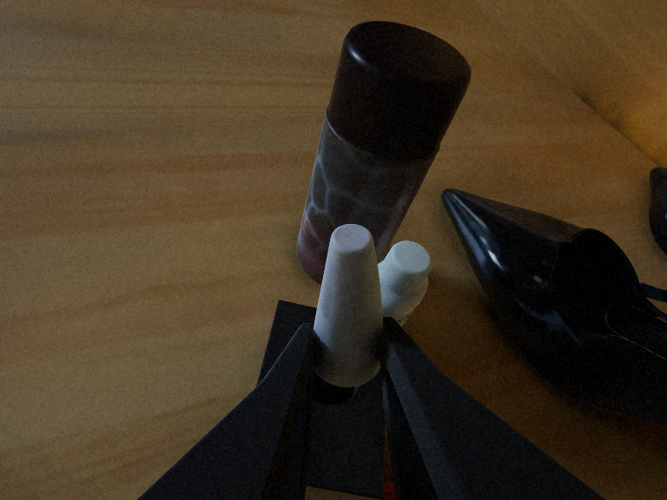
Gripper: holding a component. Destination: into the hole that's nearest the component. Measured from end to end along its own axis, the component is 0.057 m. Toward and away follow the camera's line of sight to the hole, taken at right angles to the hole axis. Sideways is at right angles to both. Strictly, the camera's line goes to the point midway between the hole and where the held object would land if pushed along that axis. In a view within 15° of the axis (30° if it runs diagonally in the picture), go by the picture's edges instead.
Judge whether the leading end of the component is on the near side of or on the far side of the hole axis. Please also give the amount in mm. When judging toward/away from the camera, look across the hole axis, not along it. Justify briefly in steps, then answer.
Leading end at (346, 354), hole at (328, 372)
Gap along the axis ≈ 20.6 mm
Pushed straight in, it lands at (332, 377)
Its miss has a component of 2.3 px to the near side
Scale that way ≈ 2.62 px/mm
Offset = 2.3 / 2.62 = 0.9 mm
Final answer: Near side, 0.9 mm
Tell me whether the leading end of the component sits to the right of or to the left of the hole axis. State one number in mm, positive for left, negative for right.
-2.3
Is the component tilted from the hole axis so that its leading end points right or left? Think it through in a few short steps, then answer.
Leading end at (346, 354)
50 mm back along its center line: (350, 256)
If it were straight, that would be at (397, 263)
The difference has a component of 44.4 px left
At about 4.5 px/mm, that's 44.4 / 4.5 = 9.9 mm
Its back end leans asin(9.9 / 50) = 11° that way, so its leading end points right
Final answer: Right
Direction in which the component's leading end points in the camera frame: [0.00, 0.64, 0.76]
